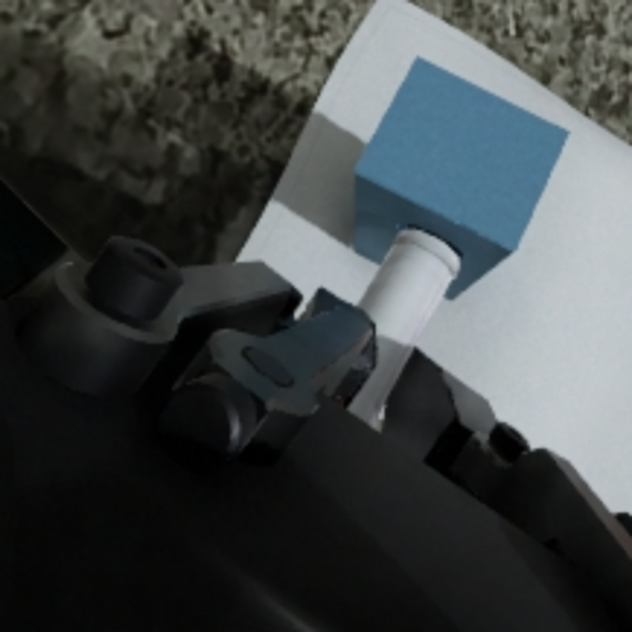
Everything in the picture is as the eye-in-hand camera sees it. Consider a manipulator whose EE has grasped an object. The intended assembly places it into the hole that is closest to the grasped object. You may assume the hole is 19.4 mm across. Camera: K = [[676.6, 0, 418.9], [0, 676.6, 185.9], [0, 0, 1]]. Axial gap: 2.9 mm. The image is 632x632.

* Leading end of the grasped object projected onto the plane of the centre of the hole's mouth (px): (434, 239)
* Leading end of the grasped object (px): (429, 249)
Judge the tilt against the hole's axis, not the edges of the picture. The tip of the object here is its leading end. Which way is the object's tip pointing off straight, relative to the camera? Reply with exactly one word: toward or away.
away
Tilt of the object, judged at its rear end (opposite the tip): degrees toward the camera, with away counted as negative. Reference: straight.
10°
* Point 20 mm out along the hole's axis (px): (395, 309)
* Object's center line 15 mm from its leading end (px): (401, 298)
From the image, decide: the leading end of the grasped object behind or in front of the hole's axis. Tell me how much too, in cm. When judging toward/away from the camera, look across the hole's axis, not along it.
Can't tell exactly from this view: somewhere between 1.4 cm in front and 0.1 cm behind. I'd look again from closer, or from another side.
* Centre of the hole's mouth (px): (429, 241)
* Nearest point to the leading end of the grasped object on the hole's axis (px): (425, 250)
